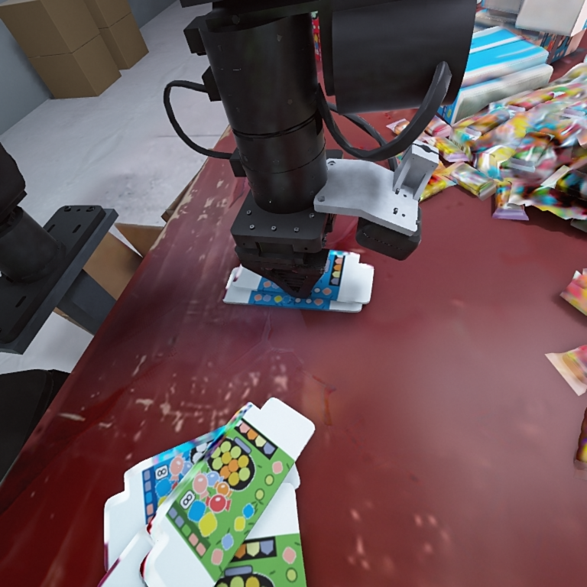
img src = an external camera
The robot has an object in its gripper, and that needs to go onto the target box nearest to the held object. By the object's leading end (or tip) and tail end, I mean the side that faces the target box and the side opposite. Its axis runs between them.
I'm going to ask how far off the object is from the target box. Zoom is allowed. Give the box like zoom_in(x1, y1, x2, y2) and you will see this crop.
zoom_in(150, 120, 470, 440)
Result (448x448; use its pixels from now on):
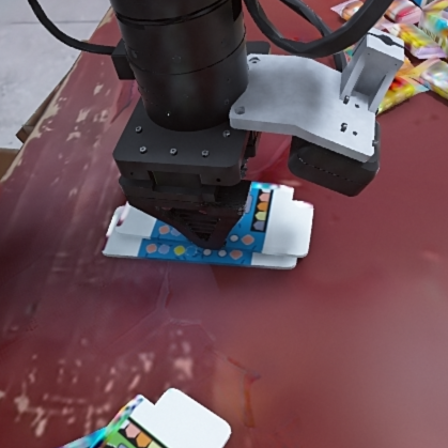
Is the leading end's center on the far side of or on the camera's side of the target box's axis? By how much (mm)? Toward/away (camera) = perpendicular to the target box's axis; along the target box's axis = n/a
Far side, 8 mm
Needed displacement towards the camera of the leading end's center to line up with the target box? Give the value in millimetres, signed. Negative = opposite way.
8
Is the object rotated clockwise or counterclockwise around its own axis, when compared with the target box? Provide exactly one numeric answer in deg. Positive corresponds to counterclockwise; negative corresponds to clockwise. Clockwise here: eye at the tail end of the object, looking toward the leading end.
-4
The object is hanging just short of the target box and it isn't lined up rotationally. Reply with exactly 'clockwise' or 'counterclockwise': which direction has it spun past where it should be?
clockwise
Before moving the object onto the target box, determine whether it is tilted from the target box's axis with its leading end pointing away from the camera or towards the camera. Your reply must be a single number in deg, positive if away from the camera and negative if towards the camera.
0
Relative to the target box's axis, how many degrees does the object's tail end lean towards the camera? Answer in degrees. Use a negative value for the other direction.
0
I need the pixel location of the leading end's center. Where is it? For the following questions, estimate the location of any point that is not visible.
(215, 212)
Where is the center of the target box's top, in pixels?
(200, 225)
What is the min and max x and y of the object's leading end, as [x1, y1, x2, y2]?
[117, 178, 312, 257]
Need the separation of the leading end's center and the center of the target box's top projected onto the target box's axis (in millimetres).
1 mm
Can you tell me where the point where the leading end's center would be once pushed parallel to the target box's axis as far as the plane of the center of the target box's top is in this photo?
(215, 213)
